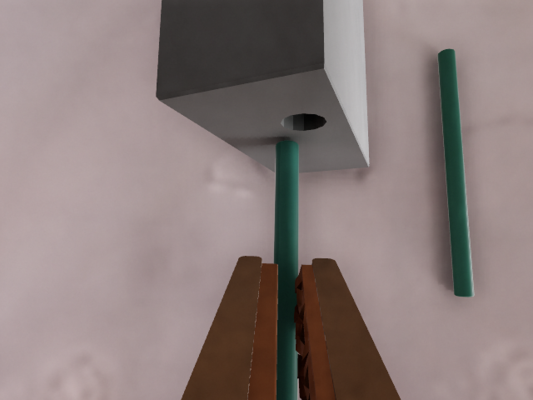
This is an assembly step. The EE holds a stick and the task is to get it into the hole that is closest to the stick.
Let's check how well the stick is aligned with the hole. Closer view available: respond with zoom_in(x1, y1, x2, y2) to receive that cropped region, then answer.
zoom_in(160, 60, 350, 250)
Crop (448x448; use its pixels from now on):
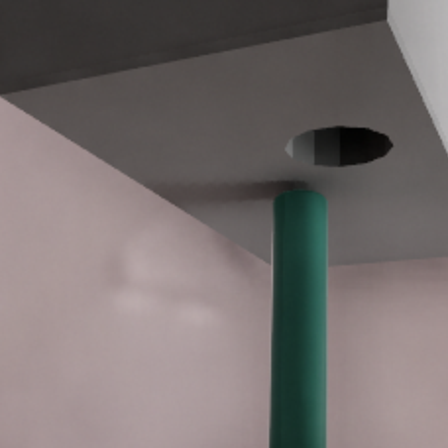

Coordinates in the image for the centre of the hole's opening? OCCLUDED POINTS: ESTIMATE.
(338, 147)

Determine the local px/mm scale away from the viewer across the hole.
4.7

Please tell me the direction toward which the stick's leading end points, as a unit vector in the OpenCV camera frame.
[0.02, -0.98, 0.22]

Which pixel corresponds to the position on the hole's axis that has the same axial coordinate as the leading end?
(338, 160)

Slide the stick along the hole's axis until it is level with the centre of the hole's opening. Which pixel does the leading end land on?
(300, 187)

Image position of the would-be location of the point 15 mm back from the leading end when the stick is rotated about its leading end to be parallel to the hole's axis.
(300, 360)

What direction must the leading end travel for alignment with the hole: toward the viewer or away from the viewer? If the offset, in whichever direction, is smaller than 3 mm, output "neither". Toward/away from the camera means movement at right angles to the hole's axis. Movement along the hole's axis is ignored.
toward

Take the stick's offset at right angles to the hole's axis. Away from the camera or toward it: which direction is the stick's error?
Away from the camera.

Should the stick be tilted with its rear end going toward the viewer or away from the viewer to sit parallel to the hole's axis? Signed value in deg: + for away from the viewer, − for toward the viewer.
4

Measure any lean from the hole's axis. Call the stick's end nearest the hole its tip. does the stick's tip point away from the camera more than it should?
yes

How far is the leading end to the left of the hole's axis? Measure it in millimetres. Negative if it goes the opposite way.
3.3

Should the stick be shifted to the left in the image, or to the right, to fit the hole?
It should be shifted to the right.

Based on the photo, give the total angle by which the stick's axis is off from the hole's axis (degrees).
4
